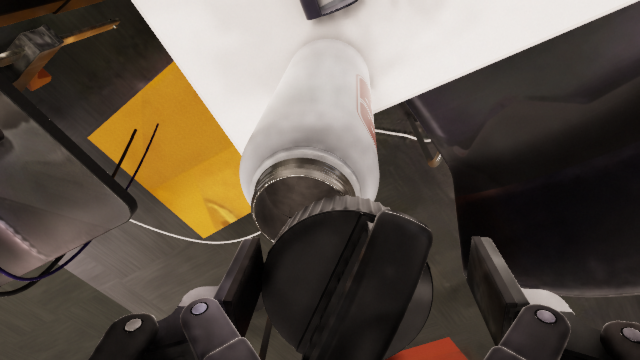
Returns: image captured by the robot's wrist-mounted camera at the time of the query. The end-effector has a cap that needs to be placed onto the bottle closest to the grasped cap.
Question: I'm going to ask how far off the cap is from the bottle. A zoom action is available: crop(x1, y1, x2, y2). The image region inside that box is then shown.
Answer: crop(220, 40, 540, 360)
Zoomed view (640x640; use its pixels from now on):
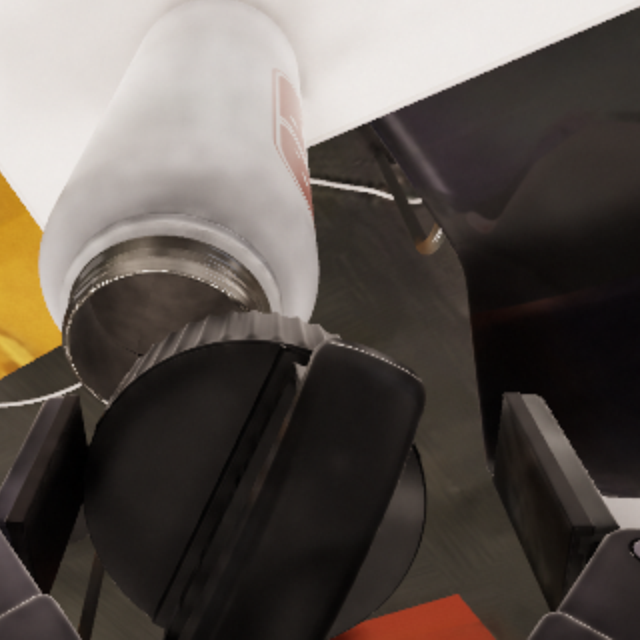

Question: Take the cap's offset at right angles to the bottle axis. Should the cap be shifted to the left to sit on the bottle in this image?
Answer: Yes

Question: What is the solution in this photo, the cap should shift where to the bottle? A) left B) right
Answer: A

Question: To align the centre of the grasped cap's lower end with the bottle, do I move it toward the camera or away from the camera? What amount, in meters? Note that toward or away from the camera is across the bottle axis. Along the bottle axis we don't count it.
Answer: 0.0064 m away

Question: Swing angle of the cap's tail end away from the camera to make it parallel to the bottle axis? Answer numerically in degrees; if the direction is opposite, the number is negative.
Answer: 22

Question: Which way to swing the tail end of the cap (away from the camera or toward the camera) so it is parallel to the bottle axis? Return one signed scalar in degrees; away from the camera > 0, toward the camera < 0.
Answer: 22

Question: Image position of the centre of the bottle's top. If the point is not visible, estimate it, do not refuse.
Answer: (163, 354)

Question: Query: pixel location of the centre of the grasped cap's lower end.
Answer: (252, 451)

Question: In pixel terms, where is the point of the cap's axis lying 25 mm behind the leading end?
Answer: (249, 509)

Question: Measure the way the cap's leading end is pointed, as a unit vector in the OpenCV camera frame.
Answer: [0.10, -0.21, 0.97]

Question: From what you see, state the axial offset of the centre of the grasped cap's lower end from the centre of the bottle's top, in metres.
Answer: 0.0381

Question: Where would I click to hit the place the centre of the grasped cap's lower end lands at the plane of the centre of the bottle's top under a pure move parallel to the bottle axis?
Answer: (255, 346)

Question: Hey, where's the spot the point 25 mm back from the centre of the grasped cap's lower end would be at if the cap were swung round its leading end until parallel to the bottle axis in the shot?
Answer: (250, 546)

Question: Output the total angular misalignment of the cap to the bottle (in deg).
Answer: 22
